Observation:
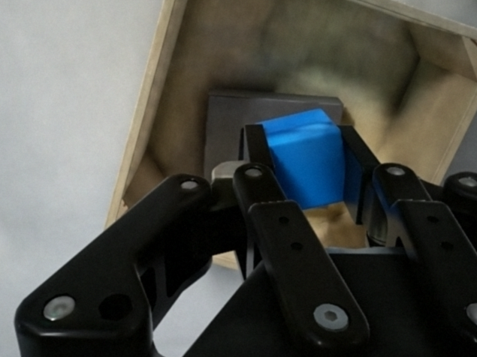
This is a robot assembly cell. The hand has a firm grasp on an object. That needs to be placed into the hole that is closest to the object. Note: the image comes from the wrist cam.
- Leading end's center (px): x=292, y=146
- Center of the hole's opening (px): x=267, y=155
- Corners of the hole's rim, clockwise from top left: x=240, y=127, x=299, y=131, x=293, y=181, x=236, y=177
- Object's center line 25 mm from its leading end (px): x=303, y=169
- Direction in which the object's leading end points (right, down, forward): [-0.03, -0.24, 0.97]
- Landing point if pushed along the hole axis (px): x=281, y=115
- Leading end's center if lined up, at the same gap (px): x=275, y=193
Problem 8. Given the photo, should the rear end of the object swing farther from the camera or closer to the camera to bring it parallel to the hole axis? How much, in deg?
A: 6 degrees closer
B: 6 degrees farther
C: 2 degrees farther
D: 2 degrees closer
C
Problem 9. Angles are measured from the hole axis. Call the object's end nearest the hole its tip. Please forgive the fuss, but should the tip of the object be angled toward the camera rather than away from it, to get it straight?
Yes
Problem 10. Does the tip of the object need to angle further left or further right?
Further right
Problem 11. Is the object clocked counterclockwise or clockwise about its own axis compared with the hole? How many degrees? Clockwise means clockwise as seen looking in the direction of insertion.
Counterclockwise, 17 degrees
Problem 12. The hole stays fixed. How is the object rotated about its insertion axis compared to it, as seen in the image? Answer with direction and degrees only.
counterclockwise 17 degrees
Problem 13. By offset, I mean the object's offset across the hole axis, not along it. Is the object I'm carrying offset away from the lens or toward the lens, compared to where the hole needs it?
It's offset toward the lens.
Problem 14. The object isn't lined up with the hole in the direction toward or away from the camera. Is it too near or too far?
Too near
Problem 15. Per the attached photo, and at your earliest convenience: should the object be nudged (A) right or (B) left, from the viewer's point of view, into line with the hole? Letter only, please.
B
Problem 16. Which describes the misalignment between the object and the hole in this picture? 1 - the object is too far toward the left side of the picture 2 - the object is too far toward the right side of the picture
2
